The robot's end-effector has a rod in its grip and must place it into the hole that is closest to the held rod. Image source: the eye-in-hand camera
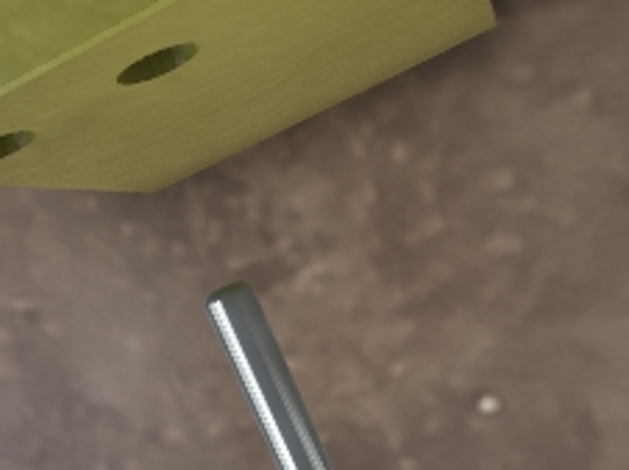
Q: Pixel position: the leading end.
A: (224, 287)
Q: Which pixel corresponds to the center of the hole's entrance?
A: (158, 64)
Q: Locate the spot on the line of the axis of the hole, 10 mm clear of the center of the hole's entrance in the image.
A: (193, 146)
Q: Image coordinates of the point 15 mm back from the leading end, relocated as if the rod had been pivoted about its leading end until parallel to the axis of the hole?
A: (270, 391)
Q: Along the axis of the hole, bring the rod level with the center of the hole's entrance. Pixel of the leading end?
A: (133, 80)
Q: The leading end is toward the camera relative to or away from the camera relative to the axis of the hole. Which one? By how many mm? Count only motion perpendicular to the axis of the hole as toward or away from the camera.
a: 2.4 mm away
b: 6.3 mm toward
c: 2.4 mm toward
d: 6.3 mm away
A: a
